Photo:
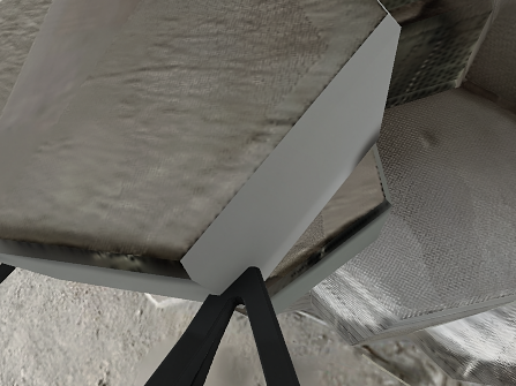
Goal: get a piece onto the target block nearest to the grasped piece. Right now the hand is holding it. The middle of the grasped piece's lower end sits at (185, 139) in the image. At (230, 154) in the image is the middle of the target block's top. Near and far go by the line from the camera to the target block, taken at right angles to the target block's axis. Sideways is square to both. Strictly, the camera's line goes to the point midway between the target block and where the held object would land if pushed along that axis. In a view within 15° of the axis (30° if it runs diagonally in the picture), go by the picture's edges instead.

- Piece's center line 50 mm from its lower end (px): (144, 79)
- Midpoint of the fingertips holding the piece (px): (243, 267)
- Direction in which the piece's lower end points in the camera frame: [0.24, 0.33, 0.91]
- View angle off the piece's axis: 43 degrees
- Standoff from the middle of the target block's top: 0.033 m
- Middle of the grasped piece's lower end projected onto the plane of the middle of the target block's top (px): (202, 167)

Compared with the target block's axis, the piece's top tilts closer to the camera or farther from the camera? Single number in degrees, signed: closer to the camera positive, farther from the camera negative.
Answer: -1

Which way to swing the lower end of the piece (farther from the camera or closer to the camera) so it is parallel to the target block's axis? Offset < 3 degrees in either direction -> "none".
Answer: none

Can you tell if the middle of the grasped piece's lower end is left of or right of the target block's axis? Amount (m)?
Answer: Left, 0.022 m
